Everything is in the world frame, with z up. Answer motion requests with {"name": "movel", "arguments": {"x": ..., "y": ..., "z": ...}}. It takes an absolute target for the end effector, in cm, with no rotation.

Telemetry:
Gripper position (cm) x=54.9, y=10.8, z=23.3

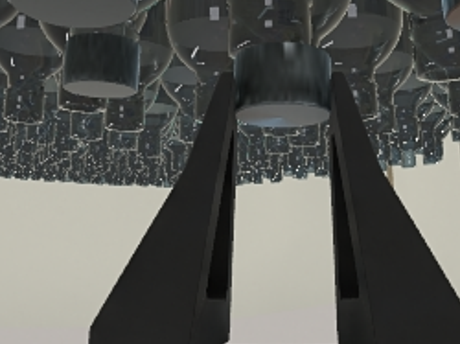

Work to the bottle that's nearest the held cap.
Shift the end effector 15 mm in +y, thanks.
{"name": "movel", "arguments": {"x": 54.9, "y": 12.3, "z": 23.3}}
